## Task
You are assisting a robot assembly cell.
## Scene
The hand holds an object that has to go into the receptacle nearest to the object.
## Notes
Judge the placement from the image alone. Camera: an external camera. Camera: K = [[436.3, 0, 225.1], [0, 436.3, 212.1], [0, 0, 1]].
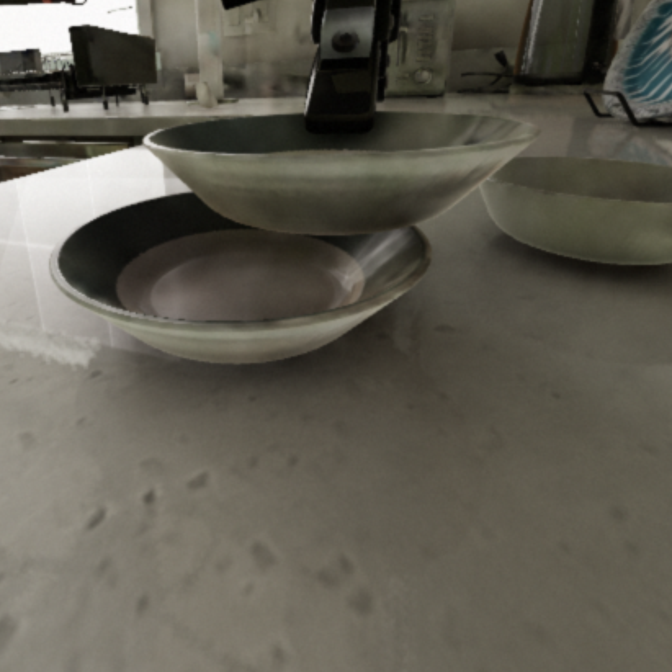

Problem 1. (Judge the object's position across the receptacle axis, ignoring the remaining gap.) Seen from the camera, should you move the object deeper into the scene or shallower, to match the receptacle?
Shallower
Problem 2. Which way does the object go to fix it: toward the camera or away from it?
Toward the camera, 8 mm.
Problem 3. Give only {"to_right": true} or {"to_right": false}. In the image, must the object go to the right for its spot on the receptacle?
{"to_right": false}
